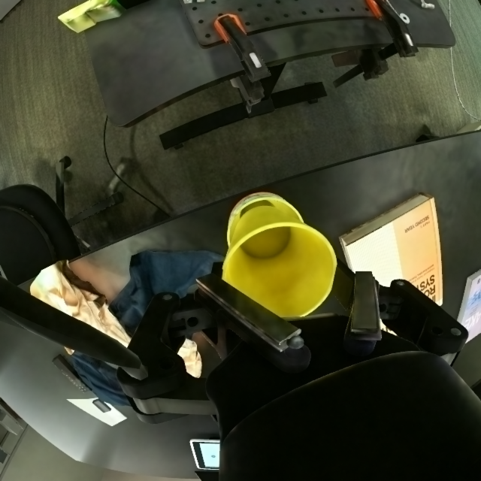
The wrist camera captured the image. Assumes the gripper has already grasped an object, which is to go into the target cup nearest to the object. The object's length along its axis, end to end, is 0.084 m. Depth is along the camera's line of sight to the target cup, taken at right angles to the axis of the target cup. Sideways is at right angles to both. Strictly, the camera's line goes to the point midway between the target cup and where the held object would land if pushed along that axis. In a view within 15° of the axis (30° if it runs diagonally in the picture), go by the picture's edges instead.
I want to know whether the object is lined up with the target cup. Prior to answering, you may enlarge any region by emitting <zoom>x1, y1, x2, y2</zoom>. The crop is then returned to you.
<zoom>180, 150, 340, 310</zoom>
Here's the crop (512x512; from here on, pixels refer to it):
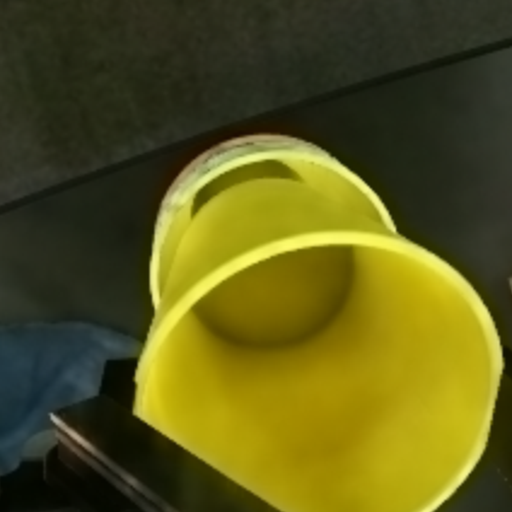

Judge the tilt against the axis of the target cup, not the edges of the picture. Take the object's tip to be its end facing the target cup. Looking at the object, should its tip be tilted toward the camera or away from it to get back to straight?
away

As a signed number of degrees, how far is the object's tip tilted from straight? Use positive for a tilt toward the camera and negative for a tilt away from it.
+4.6°

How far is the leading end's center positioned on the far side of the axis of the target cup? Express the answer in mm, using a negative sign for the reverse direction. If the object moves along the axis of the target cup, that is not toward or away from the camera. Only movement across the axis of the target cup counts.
-5.9

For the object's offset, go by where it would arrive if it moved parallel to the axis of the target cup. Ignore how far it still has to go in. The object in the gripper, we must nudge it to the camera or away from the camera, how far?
Away from the camera, 5.9 mm.
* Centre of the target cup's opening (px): (278, 278)
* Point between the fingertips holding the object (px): (306, 378)
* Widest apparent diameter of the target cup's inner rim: 239 px
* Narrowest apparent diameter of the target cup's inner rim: 223 px
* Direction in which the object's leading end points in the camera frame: [-0.05, -0.39, 0.92]
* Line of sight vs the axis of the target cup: 19.2°
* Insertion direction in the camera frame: [-0.02, -0.32, 0.95]
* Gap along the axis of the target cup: 3.0 mm
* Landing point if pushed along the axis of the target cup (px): (266, 263)
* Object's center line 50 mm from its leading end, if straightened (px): (291, 327)
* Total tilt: 4.6°
